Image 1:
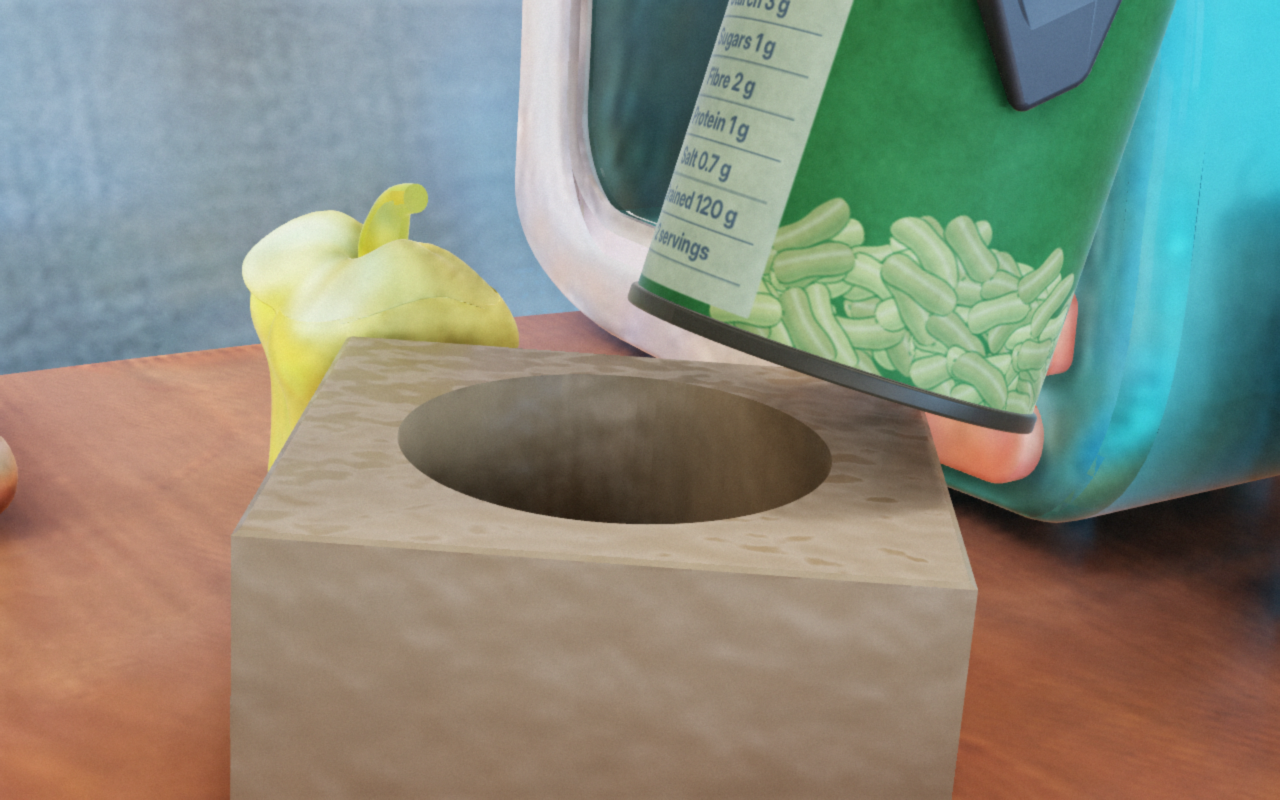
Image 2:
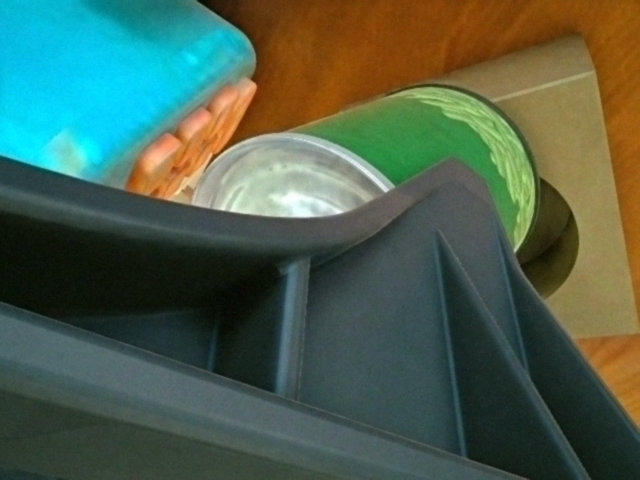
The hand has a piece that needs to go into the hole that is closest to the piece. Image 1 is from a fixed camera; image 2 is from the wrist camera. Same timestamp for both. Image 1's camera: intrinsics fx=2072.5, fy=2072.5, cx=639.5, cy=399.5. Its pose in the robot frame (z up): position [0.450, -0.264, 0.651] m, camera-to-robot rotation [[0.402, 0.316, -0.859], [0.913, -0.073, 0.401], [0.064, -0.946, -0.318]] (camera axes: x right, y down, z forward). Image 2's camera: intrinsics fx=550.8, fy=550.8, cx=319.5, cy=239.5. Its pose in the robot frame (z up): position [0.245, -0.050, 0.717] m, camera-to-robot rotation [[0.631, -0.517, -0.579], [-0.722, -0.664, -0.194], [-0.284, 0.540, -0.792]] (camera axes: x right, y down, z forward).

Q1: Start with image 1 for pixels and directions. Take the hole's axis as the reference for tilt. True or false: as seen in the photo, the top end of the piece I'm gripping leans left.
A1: False

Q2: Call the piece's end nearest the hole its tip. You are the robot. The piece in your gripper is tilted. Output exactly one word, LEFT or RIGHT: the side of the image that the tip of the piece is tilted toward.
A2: LEFT

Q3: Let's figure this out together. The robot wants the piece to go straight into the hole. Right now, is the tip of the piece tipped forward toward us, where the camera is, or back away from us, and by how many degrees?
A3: Forward toward us, 12 degrees.

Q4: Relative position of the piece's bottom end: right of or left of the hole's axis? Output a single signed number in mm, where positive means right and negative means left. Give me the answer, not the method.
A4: 33.3

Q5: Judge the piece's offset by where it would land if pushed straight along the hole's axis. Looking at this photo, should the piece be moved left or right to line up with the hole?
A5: It should be moved left.

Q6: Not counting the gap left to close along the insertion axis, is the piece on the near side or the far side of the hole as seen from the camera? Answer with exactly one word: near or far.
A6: far

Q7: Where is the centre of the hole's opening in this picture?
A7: [615, 442]

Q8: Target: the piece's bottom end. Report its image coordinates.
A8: [827, 364]

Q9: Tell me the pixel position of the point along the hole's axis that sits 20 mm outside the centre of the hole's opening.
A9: [623, 323]

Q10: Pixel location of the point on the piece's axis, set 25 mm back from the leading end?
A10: [877, 217]

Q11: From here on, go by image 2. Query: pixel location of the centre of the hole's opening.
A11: [476, 244]

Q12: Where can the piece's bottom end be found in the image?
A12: [432, 188]

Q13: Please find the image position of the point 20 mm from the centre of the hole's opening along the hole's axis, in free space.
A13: [472, 276]

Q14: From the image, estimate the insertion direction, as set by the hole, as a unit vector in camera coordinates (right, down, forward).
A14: [0.28, -0.54, 0.79]

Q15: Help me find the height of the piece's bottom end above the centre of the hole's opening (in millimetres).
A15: 14.1

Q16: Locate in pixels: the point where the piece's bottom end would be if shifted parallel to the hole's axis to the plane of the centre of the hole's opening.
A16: [437, 170]

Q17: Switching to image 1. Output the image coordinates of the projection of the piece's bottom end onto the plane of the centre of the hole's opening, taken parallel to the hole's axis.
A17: [820, 446]

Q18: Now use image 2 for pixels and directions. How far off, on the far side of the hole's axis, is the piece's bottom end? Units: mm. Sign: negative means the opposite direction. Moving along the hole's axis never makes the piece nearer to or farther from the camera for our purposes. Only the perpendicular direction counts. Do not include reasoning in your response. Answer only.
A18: -28.6

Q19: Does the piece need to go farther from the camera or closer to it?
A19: Farther from the camera, by 28.6 mm.
